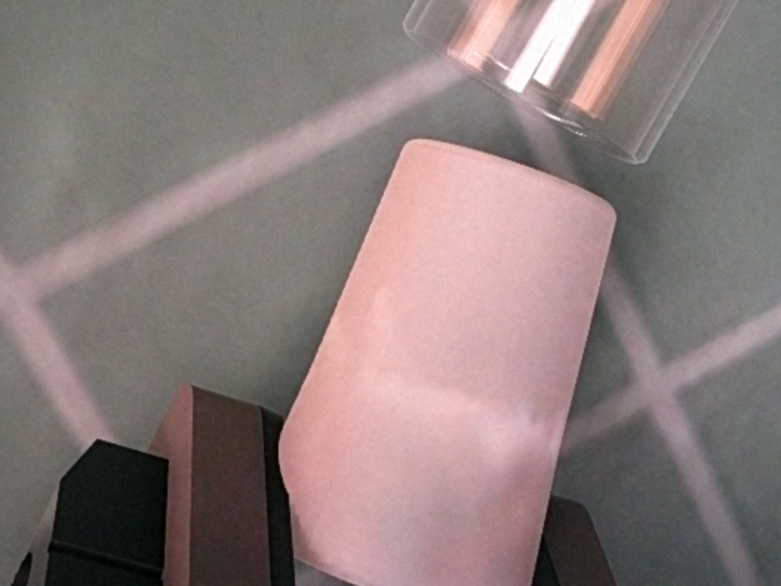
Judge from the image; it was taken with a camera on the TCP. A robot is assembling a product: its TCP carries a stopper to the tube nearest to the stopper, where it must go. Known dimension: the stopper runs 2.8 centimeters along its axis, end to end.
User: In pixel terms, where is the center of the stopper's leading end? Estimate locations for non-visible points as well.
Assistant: [512, 173]

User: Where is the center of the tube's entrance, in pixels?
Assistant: [522, 94]

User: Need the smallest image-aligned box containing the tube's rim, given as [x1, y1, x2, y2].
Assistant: [411, 31, 632, 159]

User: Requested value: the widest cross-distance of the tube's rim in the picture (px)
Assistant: 254

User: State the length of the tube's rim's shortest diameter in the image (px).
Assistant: 20

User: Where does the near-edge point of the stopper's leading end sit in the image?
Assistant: [514, 160]

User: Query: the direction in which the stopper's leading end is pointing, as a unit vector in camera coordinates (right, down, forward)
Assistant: [0.32, -0.93, 0.20]

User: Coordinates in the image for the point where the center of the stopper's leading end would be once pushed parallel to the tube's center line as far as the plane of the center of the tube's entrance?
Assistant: [548, 109]

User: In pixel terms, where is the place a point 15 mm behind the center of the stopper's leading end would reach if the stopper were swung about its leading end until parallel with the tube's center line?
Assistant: [409, 354]

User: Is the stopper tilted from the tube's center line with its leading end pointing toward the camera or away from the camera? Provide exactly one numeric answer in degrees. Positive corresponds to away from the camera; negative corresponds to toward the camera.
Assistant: 14

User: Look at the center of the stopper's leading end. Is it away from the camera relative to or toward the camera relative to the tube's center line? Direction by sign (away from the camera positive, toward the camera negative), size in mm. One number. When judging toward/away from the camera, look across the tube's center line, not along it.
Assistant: -0.2

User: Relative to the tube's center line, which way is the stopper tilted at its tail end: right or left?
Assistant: Right

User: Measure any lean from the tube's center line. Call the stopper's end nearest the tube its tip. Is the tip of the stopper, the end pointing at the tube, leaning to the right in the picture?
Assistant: No
